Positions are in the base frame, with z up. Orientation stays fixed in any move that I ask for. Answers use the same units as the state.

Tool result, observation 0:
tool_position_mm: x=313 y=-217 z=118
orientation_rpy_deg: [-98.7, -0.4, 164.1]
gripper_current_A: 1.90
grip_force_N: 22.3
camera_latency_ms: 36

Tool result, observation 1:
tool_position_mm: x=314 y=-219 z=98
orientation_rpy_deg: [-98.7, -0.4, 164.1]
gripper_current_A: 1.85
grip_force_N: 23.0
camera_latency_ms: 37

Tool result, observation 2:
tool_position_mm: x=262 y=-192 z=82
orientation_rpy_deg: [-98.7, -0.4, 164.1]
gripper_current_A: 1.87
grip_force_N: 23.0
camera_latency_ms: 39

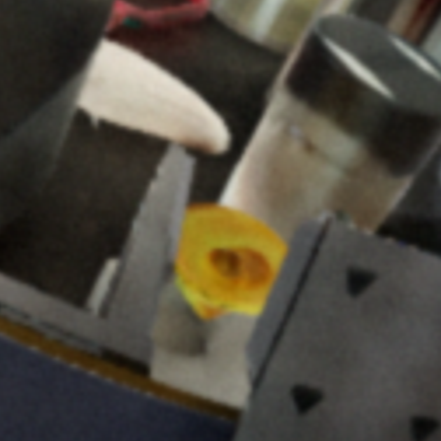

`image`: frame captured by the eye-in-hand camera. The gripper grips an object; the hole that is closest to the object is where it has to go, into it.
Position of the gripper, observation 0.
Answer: x=313 y=-217 z=118

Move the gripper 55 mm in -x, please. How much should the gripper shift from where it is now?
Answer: x=-55 y=0 z=0
